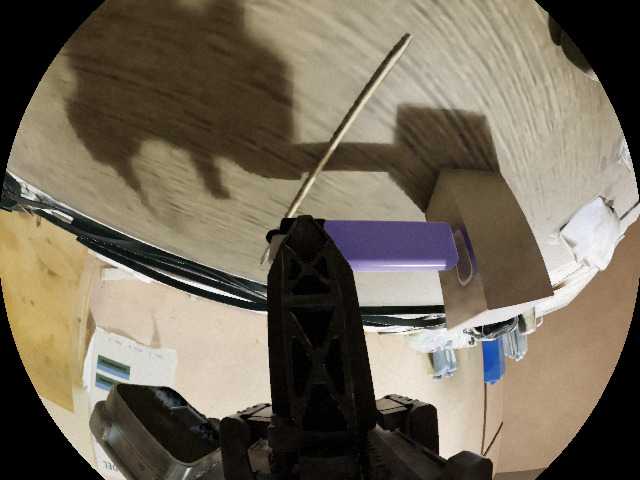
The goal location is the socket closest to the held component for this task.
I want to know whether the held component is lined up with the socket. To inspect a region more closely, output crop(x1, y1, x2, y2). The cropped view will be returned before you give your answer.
crop(280, 140, 500, 360)
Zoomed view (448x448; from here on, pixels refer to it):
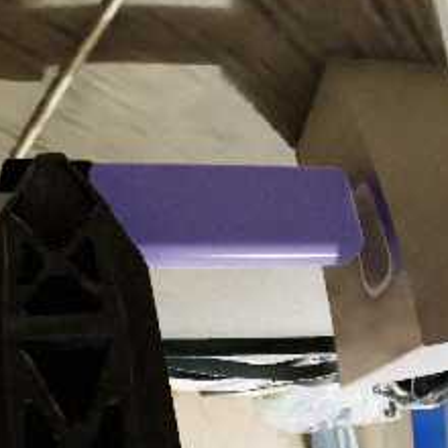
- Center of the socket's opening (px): (367, 235)
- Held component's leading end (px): (350, 215)
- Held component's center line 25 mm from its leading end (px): (249, 215)
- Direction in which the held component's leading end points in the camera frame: [1.00, 0.01, -0.07]
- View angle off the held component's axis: 60°
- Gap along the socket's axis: 1.6 mm
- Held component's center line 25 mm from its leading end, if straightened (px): (247, 219)
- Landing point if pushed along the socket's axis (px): (356, 215)

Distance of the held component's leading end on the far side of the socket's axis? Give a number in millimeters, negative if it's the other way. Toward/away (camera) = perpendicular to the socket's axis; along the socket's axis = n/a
5.1

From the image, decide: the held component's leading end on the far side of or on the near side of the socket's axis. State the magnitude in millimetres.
5.1 mm to the far side

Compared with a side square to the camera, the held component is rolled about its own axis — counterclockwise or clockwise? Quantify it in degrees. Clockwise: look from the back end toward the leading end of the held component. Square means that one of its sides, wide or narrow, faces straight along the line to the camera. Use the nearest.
29° counterclockwise

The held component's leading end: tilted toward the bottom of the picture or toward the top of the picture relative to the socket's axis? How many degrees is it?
2° down

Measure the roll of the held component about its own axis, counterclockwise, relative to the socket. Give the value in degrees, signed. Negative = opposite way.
-3

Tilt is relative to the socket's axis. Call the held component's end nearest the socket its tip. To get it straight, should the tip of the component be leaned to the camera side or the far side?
Lean it 3° to the camera side.

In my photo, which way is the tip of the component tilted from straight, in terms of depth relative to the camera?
Away from the camera
